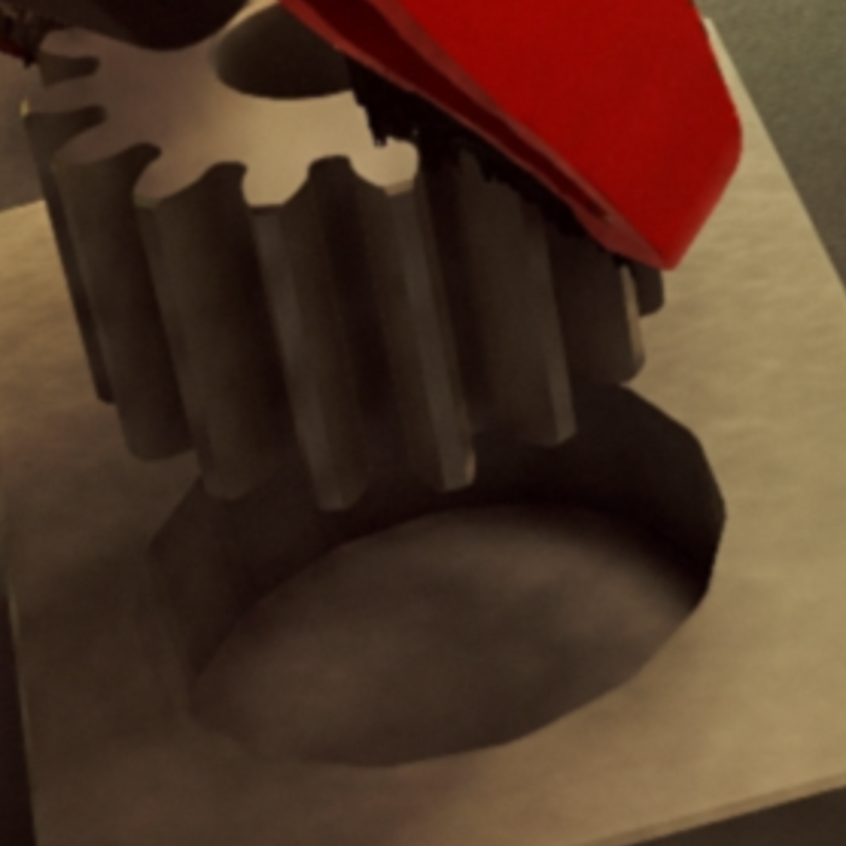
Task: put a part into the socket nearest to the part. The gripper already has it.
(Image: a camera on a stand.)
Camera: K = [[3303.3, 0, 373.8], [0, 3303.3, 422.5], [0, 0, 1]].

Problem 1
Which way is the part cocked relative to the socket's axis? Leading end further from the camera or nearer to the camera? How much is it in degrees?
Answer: 1° nearer
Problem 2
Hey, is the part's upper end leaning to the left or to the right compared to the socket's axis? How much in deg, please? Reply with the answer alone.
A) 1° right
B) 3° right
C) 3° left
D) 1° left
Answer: B
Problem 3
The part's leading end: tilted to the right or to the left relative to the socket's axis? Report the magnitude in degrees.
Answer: 3° left
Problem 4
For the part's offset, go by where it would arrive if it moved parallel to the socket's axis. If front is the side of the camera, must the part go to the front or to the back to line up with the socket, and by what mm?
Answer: To the front, 2.9 mm.
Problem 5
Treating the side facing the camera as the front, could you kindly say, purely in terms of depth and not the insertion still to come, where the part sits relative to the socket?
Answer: Behind it
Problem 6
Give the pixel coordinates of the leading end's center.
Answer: [378, 332]
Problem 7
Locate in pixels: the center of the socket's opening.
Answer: [425, 551]
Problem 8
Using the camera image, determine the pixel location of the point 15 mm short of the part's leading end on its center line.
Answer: [344, 162]
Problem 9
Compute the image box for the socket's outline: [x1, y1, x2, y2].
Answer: [137, 363, 725, 764]
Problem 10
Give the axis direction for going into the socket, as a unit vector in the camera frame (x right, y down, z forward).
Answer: [0.21, 0.77, 0.60]
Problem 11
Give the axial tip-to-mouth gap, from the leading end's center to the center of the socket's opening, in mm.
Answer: 19.1
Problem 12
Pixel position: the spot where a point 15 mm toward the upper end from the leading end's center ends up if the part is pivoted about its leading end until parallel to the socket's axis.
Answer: [334, 166]
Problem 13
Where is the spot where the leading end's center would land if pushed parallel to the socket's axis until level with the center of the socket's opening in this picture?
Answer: [430, 525]
